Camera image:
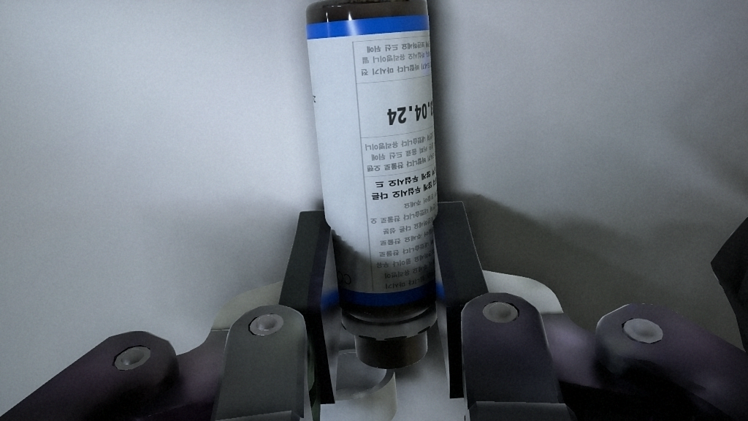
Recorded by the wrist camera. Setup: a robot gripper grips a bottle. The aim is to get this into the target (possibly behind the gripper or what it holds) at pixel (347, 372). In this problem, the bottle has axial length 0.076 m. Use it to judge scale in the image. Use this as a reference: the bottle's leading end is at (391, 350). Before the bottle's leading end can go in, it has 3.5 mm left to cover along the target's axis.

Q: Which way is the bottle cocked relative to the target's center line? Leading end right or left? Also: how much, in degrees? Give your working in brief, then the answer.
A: Leading end at (391, 350)
50 mm back along its center line: (375, 133)
If it were straight, that would be at (369, 134)
The difference has a component of 6.3 px right
At about 4.85 px/mm, that's 6.3 / 4.85 = 1.3 mm
Its back end leans asin(1.3 / 50) = 1° that way, so its leading end points left
So: left, 1°

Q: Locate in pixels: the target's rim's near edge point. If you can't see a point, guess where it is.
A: (348, 395)

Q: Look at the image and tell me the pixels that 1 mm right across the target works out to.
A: 4.4

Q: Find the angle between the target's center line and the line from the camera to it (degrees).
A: 59°

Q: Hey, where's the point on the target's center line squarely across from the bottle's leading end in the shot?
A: (345, 359)

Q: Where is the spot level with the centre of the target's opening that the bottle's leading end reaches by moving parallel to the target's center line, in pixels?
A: (393, 364)
